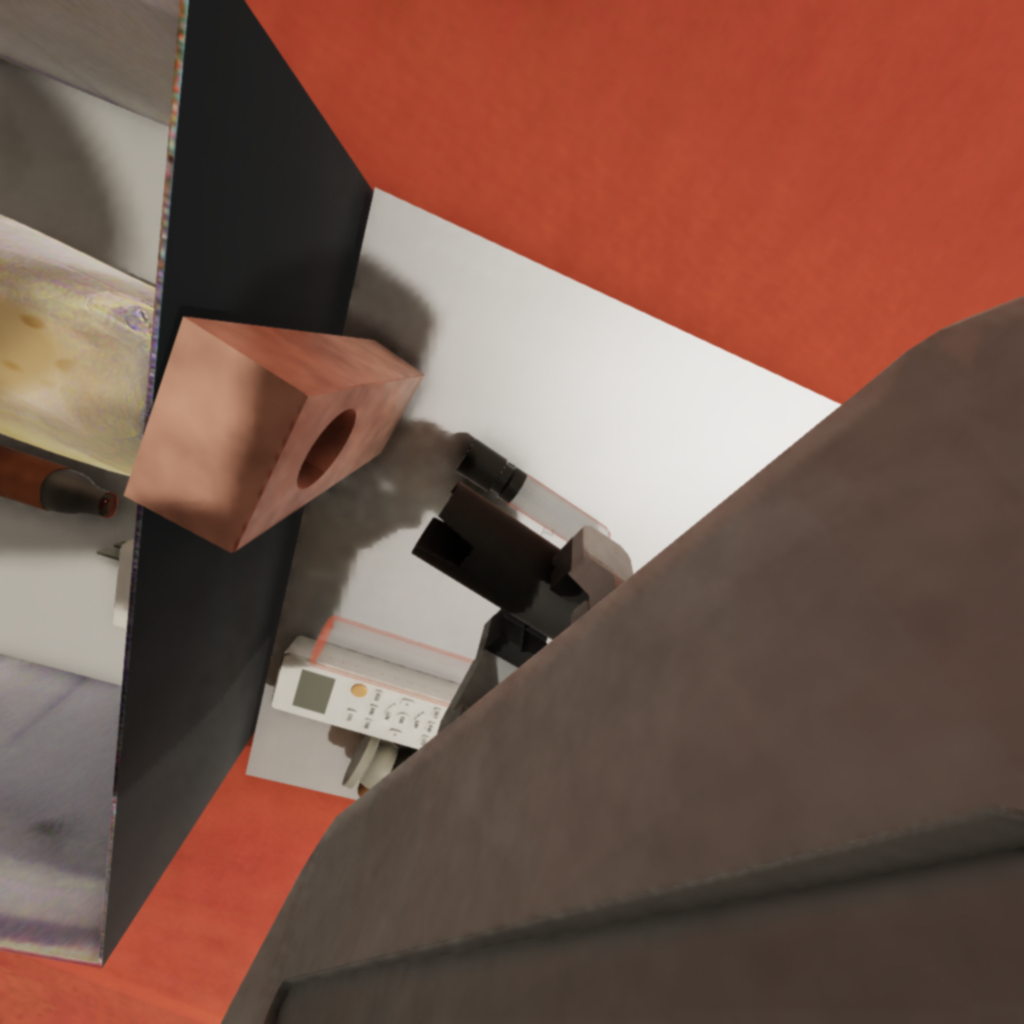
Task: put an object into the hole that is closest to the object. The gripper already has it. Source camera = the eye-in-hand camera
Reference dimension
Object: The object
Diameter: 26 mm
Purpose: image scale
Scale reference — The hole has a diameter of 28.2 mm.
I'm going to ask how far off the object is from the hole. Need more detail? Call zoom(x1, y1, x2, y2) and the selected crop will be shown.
zoom(200, 270, 650, 720)
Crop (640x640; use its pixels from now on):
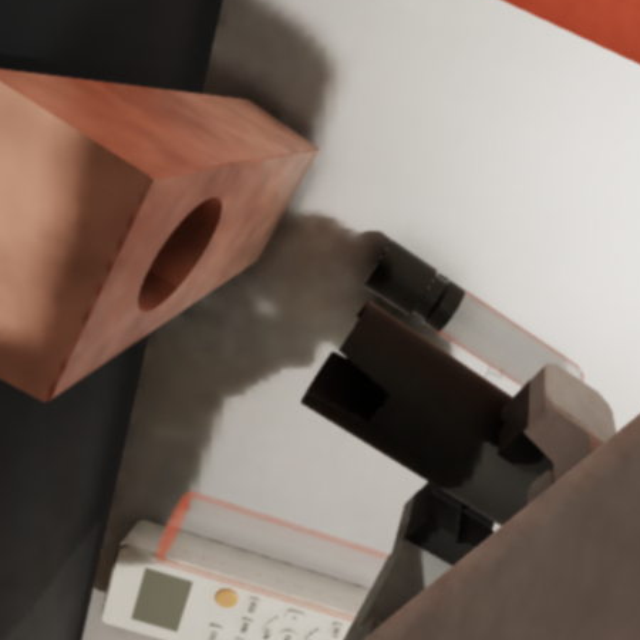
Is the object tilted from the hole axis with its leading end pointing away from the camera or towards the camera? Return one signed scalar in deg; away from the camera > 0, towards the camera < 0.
-1
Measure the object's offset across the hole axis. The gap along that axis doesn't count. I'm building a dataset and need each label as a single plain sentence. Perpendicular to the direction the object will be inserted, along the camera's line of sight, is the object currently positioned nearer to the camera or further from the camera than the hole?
It is positioned nearer to the camera.
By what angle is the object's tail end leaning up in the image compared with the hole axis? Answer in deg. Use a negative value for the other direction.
-1
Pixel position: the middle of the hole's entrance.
(182, 254)
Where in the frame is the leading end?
(335, 350)
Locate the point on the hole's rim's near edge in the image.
(164, 243)
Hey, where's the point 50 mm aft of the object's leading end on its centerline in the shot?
(519, 469)
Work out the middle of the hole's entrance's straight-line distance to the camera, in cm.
13.1 cm
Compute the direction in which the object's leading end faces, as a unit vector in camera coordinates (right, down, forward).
[-0.81, -0.55, -0.19]
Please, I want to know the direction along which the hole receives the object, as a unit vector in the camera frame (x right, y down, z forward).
[-0.83, -0.53, -0.19]
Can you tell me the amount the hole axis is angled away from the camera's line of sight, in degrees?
75°
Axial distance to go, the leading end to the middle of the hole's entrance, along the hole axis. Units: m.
0.0371 m
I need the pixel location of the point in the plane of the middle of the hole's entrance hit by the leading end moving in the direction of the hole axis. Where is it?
(176, 253)
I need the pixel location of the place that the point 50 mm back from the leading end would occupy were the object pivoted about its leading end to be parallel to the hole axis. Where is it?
(523, 466)
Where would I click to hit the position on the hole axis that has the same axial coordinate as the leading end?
(335, 348)
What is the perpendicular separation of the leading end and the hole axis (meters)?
0.0043 m
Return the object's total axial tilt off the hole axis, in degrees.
2°
